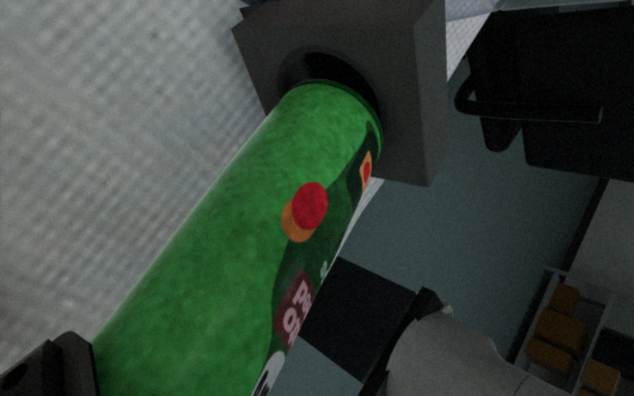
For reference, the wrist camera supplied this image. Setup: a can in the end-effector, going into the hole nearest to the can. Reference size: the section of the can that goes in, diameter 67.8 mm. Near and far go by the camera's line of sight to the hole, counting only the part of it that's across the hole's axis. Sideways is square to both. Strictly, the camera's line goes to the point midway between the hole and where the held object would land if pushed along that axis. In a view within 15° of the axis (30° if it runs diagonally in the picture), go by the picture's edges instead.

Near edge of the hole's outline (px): (357, 70)
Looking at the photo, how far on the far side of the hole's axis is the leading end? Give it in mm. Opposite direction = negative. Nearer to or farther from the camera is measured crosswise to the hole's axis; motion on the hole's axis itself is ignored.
2.5
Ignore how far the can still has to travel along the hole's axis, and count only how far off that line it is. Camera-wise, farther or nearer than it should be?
Farther
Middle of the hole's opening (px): (329, 106)
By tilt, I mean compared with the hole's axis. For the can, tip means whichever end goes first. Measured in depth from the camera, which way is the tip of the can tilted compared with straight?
Away from the camera
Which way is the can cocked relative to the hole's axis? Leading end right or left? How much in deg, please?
4 degrees left
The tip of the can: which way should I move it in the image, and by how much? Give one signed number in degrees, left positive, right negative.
-4°
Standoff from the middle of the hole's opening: 12.3 mm
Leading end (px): (329, 130)
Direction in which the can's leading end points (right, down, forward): [0.38, -0.68, 0.63]
